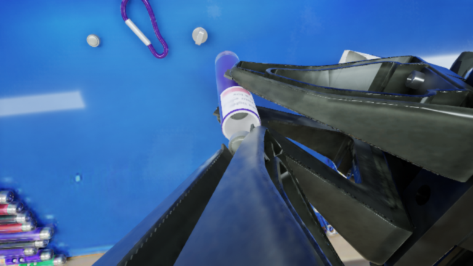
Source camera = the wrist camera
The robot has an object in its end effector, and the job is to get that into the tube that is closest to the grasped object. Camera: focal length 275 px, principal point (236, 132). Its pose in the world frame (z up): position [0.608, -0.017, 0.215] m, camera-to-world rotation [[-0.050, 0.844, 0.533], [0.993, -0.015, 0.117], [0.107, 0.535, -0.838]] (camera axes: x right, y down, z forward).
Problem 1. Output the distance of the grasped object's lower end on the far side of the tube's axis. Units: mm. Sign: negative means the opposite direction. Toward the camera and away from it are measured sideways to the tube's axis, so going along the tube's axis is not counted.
1.8

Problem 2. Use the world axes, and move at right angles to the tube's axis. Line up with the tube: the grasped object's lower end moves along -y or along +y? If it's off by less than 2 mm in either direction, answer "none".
none

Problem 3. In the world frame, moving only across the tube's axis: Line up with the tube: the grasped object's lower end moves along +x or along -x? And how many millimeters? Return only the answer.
-x, 1.8 mm

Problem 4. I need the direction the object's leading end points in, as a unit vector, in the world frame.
[0.08, 0.22, -0.97]

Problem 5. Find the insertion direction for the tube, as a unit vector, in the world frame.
[0.00, 0.00, -1.00]

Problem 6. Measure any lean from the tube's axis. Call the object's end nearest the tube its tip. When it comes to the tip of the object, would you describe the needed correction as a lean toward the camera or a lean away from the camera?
Toward

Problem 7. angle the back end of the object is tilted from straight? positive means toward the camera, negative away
+7.8°

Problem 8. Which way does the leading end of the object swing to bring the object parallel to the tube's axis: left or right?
Left

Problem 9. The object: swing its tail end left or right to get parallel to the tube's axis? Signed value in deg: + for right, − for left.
11.2
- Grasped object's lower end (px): (243, 143)
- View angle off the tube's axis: 32.1 deg
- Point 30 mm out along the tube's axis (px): (257, 194)
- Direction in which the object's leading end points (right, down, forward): [0.11, -0.46, 0.88]
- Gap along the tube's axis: 6.5 mm
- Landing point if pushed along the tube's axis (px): (241, 131)
